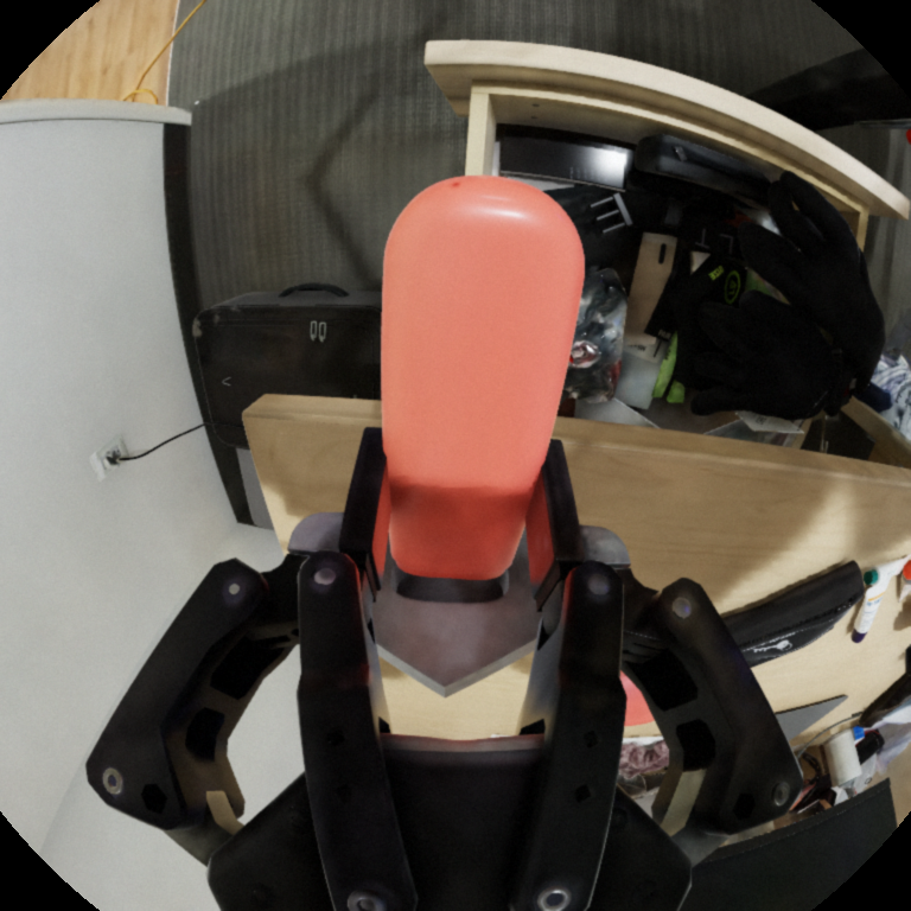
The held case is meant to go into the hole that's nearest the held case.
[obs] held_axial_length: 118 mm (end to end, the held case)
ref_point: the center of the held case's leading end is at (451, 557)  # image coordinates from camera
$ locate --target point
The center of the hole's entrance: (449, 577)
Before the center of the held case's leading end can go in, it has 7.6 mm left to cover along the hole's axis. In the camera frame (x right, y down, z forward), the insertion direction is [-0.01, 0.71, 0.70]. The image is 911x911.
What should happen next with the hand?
Tilt the held case's tail end 3° left, pivoting on its leading end. Shift the held case 0.5 mm left and 4.2 mm closer to the camera. Then guide it straight in.
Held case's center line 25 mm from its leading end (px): (456, 517)
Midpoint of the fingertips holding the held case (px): (461, 454)
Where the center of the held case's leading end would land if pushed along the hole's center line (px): (451, 567)
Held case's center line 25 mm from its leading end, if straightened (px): (452, 515)
